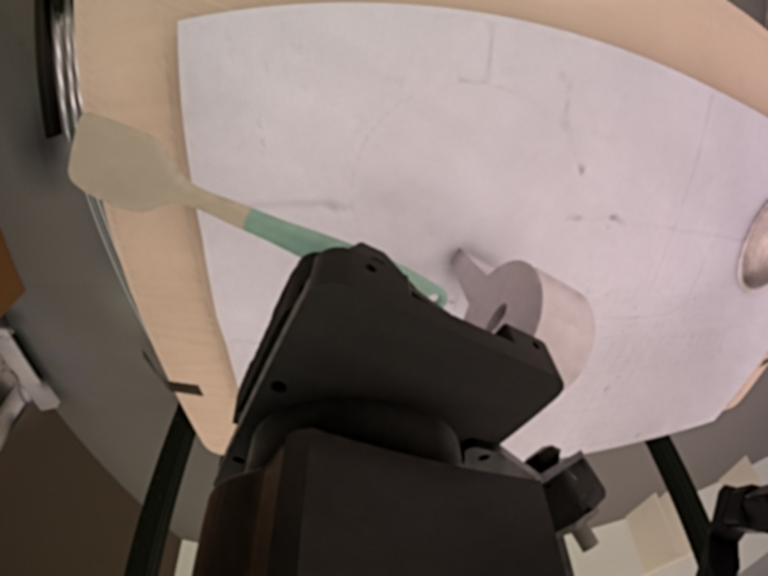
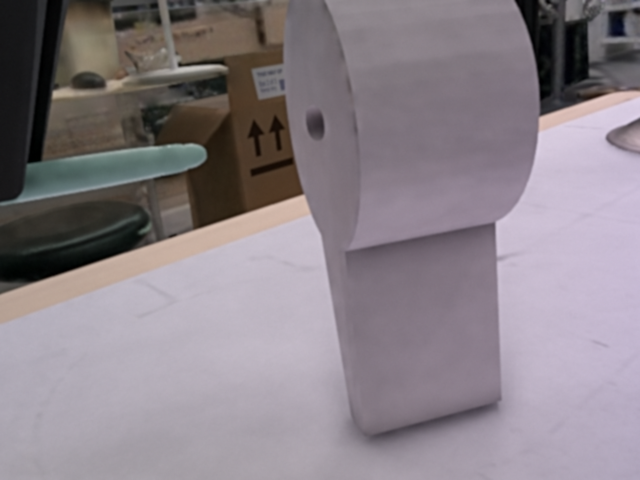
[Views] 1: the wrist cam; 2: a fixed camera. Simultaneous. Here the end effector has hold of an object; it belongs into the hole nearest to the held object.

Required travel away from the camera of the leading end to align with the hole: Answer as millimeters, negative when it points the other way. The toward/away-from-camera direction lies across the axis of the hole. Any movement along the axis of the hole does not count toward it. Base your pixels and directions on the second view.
4

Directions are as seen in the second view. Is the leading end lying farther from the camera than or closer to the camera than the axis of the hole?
Closer

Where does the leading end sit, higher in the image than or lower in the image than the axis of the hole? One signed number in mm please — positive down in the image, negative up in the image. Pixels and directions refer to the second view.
3

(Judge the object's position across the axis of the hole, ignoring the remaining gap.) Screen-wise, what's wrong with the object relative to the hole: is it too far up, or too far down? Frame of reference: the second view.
It's too far down on the screen.
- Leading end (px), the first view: (446, 303)
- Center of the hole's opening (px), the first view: (496, 318)
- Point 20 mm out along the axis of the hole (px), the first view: (466, 306)
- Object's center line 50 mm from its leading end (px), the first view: (358, 265)
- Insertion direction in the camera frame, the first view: [0.89, 0.36, 0.29]
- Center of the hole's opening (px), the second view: (314, 123)
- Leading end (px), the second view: (206, 153)
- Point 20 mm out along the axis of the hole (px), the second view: (239, 134)
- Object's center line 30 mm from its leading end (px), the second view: (79, 173)
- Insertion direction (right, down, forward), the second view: [0.96, -0.18, 0.22]
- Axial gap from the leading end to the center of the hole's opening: 29 mm
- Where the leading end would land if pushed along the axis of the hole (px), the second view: (320, 135)
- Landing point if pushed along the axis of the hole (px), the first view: (489, 322)
